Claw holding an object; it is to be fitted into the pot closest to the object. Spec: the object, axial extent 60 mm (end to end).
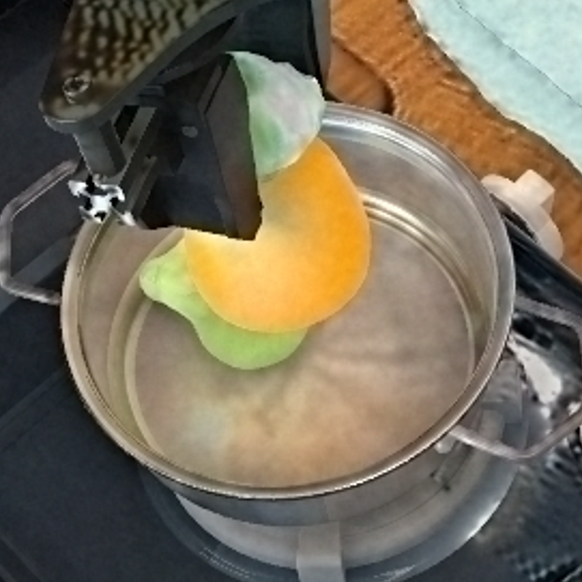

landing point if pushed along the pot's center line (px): (290, 290)
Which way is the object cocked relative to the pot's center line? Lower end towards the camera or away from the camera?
towards
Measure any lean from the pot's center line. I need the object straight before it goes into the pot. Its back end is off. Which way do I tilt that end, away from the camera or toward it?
Toward the camera.
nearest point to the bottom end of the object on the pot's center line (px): (280, 267)
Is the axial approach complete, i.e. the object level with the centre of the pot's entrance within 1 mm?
no
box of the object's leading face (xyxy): [201, 202, 369, 336]
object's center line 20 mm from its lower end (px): (268, 207)
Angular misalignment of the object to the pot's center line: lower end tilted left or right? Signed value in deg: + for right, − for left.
+1
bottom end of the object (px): (285, 267)
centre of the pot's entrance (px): (285, 289)
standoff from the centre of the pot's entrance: 9.4 mm
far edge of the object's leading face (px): (271, 206)
